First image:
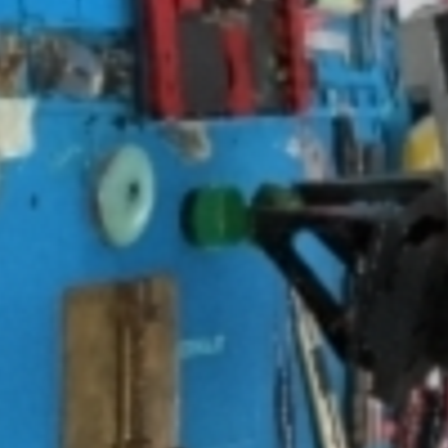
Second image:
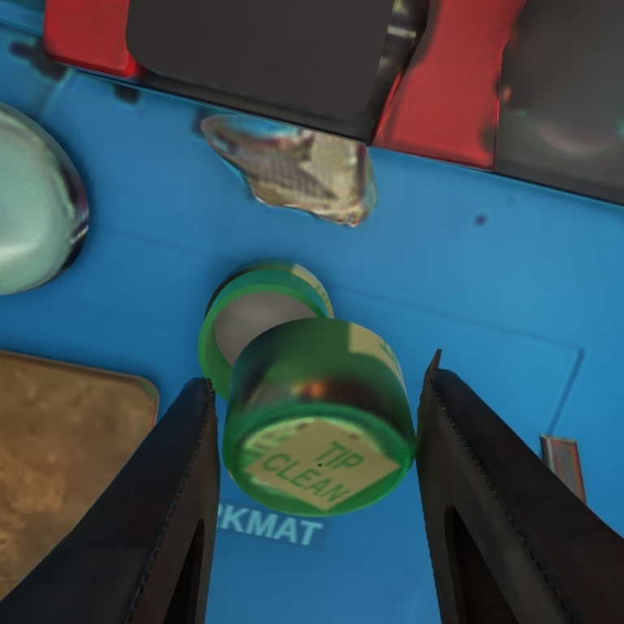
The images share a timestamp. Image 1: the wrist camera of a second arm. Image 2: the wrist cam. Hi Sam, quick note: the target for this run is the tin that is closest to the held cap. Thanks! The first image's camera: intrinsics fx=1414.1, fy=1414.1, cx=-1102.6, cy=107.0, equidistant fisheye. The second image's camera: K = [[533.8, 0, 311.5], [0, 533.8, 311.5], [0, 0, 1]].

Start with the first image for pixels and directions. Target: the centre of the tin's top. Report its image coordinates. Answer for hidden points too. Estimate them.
(233, 215)
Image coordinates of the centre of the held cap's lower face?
(260, 214)
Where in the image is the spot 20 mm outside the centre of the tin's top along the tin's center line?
(267, 212)
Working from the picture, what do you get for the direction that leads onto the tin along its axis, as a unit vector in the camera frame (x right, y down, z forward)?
[-0.04, 0.11, 0.99]
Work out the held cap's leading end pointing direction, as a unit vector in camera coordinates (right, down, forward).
[-0.11, -0.22, 0.97]
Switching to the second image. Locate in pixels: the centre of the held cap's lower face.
(316, 385)
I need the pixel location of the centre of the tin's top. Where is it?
(267, 351)
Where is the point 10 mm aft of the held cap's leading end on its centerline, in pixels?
(318, 429)
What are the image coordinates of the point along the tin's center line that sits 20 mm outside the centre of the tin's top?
(261, 396)
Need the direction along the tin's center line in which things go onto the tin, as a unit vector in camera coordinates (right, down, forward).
[-0.04, -0.28, 0.96]
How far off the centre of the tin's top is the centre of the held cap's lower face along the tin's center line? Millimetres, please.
9.6 mm
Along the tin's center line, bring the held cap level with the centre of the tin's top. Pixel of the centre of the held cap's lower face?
(314, 365)
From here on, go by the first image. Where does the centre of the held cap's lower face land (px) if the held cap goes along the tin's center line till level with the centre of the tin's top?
(243, 216)
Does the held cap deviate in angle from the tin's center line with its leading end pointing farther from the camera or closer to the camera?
Closer
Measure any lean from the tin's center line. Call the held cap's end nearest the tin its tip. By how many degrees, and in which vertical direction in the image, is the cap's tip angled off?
19° up
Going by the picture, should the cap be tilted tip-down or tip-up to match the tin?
tip-down
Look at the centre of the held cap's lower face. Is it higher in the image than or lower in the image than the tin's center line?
Lower
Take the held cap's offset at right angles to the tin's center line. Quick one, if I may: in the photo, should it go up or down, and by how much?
Up, 0.6 mm
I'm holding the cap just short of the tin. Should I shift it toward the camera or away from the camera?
I should shift it toward the camera.
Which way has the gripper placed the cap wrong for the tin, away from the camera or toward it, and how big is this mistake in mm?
Away from the camera, 9.4 mm.
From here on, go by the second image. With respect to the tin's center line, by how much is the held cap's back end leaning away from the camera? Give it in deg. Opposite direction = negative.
20
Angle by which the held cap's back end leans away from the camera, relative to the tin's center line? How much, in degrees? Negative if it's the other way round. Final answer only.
20
